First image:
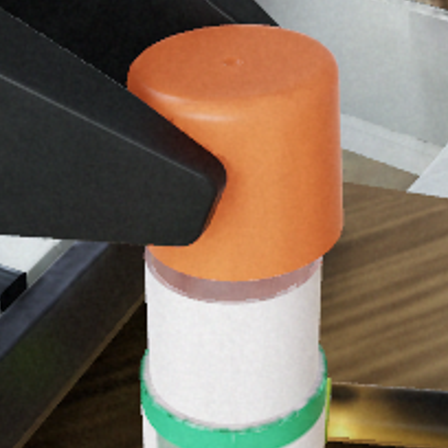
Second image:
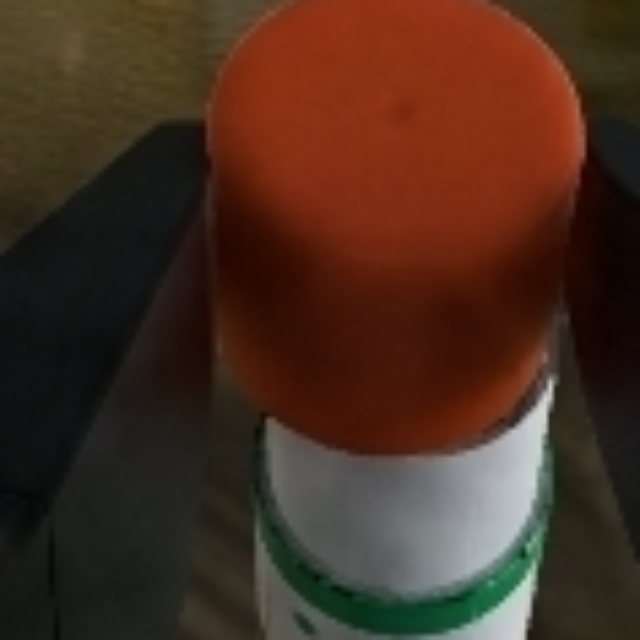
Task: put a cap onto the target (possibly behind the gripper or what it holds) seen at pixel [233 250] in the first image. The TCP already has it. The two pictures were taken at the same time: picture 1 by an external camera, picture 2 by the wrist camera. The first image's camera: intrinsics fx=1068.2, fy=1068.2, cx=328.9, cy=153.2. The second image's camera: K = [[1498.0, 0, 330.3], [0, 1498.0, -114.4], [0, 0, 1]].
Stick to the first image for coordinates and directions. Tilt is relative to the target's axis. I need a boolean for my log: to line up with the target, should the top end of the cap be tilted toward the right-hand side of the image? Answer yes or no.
yes

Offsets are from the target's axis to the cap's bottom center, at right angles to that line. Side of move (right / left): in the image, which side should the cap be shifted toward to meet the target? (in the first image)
Left

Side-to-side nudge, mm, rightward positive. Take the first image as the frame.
-1.3 mm

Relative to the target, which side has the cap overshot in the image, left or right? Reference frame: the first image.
Right

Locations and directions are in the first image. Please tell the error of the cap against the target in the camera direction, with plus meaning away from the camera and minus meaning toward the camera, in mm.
+2.1 mm

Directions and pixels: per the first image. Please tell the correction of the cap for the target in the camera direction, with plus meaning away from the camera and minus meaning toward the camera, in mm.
-2.1 mm

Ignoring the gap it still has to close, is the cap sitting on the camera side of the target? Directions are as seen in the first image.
No
